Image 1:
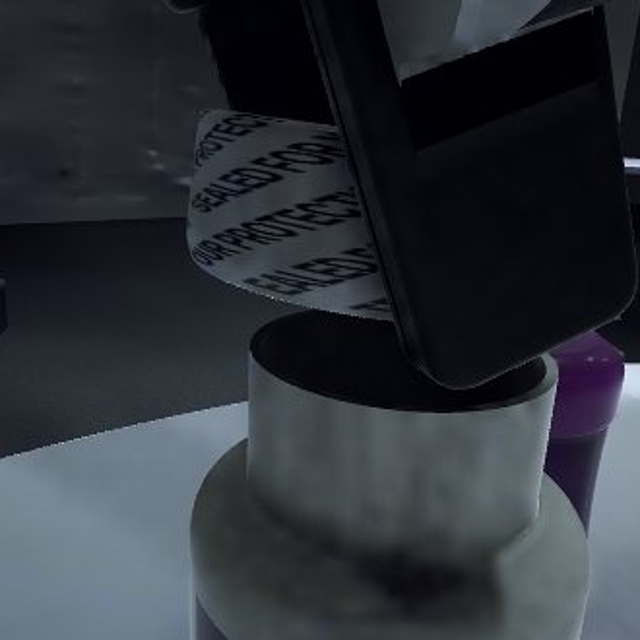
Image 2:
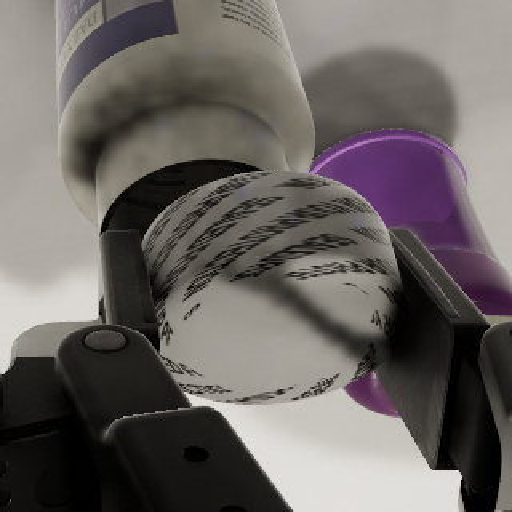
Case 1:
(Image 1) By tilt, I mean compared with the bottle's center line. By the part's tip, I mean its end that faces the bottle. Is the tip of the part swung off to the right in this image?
No.
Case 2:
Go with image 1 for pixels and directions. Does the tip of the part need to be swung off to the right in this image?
Yes.
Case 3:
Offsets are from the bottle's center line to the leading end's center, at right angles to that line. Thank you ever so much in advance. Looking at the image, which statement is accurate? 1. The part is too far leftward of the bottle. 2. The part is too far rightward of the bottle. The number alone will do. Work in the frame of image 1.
1
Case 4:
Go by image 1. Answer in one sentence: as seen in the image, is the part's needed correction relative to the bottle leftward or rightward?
Its needed correction is rightward.
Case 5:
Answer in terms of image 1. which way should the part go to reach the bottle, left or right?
right
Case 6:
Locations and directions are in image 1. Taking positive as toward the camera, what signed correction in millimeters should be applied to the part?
+6.6 mm
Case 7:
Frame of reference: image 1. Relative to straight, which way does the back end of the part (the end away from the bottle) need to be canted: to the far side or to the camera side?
Camera side
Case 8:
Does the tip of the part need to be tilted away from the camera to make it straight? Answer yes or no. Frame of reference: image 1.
yes
